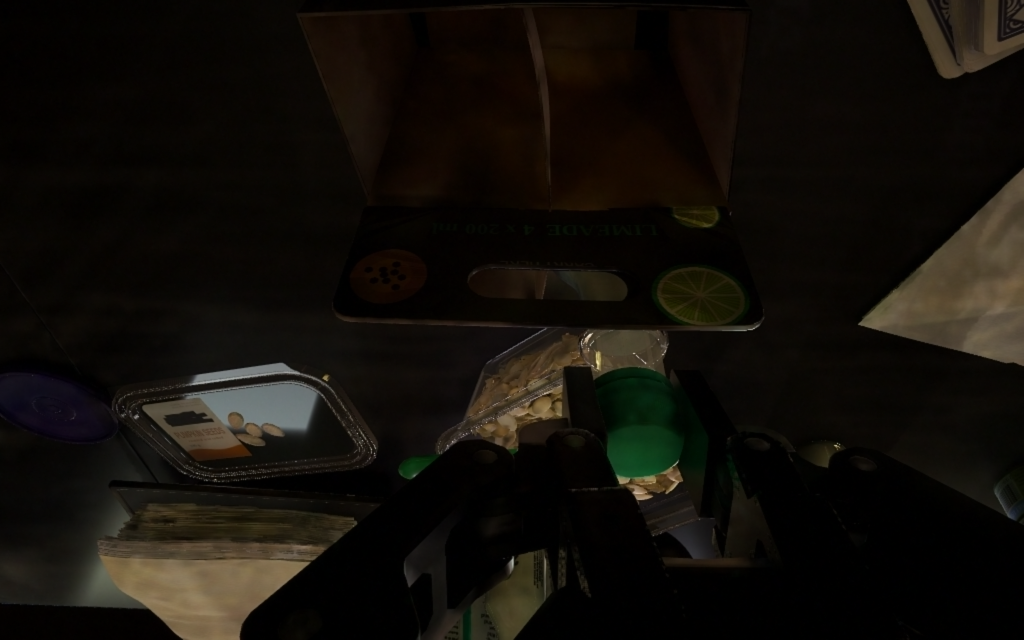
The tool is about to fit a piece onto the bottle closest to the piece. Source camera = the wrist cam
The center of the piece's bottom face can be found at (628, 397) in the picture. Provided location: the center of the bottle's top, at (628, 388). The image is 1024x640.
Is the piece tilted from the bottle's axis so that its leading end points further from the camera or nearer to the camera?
further
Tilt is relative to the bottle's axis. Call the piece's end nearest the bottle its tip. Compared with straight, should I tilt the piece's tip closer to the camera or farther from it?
Closer to the camera.
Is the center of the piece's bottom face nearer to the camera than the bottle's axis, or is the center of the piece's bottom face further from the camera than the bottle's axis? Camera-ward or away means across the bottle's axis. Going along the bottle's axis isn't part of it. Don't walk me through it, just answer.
nearer
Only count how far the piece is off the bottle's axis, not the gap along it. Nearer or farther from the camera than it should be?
nearer
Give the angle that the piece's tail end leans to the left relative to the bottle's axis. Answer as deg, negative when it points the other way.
-1
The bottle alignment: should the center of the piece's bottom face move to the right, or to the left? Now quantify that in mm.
0.4 mm right
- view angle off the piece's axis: 50 degrees
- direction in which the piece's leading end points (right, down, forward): [0.02, -0.67, 0.74]
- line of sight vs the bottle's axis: 53 degrees
